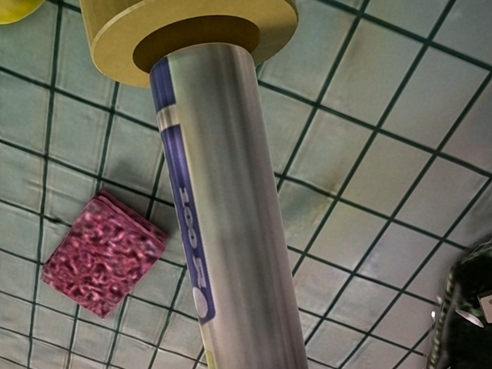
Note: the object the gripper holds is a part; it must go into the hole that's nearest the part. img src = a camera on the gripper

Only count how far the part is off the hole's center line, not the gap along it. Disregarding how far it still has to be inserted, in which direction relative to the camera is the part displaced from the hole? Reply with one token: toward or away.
away
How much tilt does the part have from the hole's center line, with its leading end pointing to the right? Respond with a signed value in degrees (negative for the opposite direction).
0.5
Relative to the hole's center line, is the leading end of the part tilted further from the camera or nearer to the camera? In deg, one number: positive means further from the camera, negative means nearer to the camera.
-0.8
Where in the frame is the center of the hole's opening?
(197, 51)
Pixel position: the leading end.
(199, 63)
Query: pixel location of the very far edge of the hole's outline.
(202, 74)
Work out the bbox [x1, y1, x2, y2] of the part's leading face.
[149, 39, 248, 82]
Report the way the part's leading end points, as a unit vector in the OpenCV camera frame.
[-0.19, -0.98, -0.06]
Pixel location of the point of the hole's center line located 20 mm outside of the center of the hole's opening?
(209, 110)
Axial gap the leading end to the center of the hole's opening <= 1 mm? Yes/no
yes
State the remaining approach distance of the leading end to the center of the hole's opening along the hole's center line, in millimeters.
0.4 mm
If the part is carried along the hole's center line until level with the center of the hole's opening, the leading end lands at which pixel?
(199, 62)
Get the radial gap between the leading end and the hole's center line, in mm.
9.3 mm
